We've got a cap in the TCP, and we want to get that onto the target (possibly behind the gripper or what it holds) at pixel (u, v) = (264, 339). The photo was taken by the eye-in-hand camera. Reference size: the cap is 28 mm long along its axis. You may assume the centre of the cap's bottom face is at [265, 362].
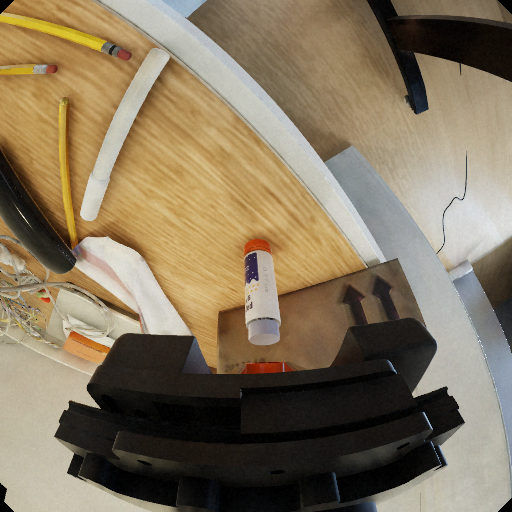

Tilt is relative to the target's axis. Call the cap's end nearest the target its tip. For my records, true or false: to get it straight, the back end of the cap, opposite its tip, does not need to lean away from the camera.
True
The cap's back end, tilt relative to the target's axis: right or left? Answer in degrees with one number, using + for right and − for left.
-2
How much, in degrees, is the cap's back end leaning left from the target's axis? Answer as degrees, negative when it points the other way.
2
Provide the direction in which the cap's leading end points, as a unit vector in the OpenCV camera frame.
[-0.02, -0.92, 0.39]
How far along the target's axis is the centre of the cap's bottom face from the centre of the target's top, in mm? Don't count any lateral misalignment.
17.1 mm
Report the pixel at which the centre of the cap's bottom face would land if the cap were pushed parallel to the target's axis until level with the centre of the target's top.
[264, 339]
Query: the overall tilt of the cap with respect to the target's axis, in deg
19
